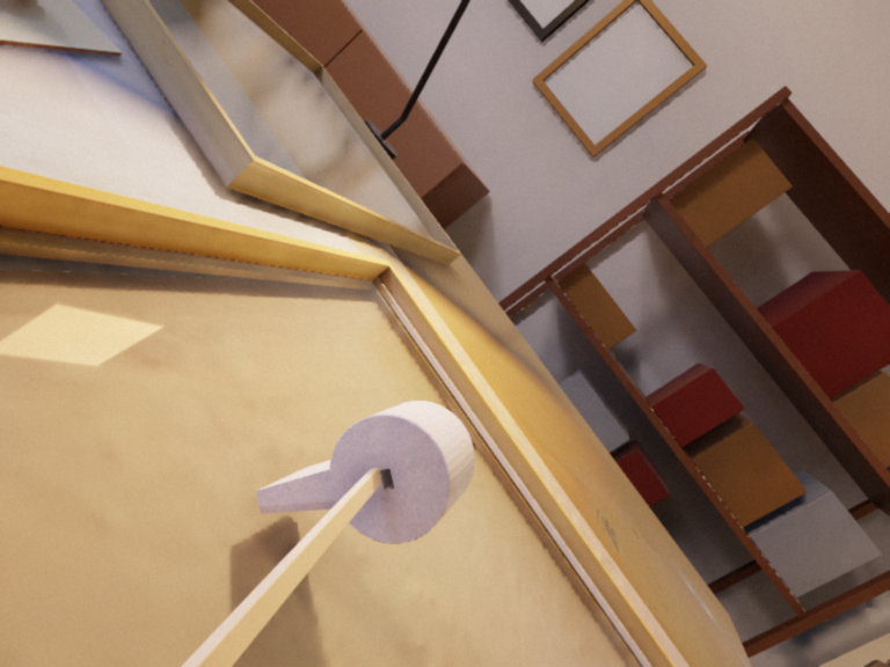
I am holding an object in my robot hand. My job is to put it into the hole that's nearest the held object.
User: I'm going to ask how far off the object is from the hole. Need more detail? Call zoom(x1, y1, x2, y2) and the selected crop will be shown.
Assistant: zoom(290, 420, 410, 540)
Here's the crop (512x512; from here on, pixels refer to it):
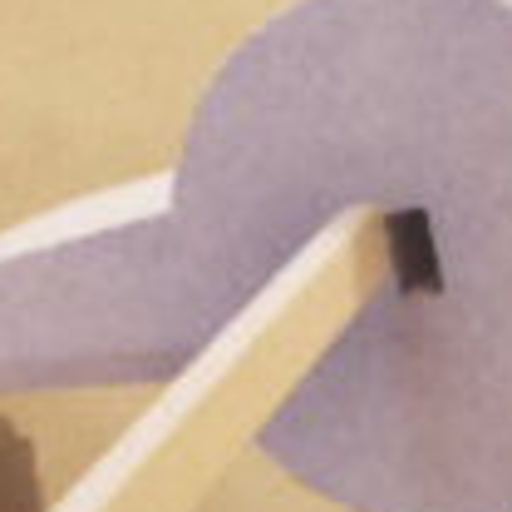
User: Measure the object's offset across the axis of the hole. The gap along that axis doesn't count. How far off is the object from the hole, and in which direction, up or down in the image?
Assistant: 2 mm up
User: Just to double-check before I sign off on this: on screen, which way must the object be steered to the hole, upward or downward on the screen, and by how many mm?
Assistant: Downward, 2 mm
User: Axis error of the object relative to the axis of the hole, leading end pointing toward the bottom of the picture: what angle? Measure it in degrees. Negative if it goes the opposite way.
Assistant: -2
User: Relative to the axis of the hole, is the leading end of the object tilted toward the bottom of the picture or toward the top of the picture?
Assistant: up
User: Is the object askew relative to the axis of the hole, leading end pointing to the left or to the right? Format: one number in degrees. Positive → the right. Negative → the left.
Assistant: -9
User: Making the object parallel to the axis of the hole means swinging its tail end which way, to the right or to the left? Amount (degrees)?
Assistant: left, 9 deg
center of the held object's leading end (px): [366, 240]
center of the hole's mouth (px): [413, 253]
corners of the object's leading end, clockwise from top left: [341, 208], [377, 202], [391, 272], [355, 278]
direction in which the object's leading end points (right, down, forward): [0.14, -0.05, 0.99]
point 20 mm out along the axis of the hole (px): [310, 325]
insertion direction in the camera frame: [0.29, -0.01, 0.96]
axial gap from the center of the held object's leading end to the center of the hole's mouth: 0.5 cm
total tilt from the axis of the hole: 9 deg
